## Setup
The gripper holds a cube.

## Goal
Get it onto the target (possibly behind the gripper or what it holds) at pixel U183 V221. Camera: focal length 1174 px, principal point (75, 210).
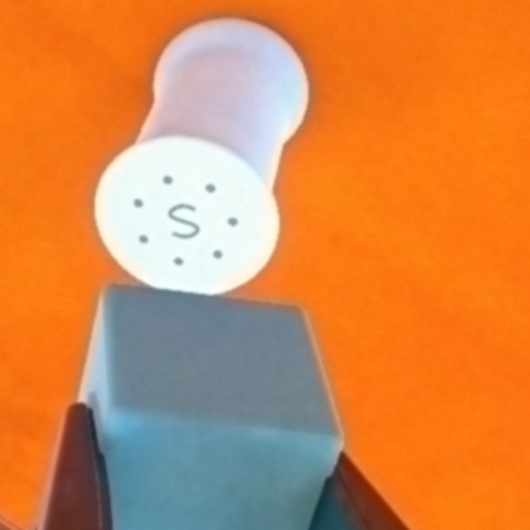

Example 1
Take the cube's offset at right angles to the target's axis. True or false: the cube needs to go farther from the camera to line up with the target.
True
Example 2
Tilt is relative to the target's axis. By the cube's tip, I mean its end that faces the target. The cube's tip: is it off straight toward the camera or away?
Away, by 3.2°.
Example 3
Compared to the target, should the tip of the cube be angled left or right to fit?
Right.
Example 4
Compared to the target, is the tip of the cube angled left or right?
Left.
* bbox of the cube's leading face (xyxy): [70, 276, 307, 449]
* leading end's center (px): (184, 367)
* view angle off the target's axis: 33.3°
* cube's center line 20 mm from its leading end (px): (202, 489)
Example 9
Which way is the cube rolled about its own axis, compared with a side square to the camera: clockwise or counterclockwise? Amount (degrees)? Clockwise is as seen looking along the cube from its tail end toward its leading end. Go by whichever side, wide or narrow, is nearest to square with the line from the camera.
clockwise, 18.6°
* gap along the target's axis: 46 mm
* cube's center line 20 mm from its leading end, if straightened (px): (150, 485)
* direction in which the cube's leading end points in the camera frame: [-0.02, -0.53, 0.85]
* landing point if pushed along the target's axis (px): (238, 179)
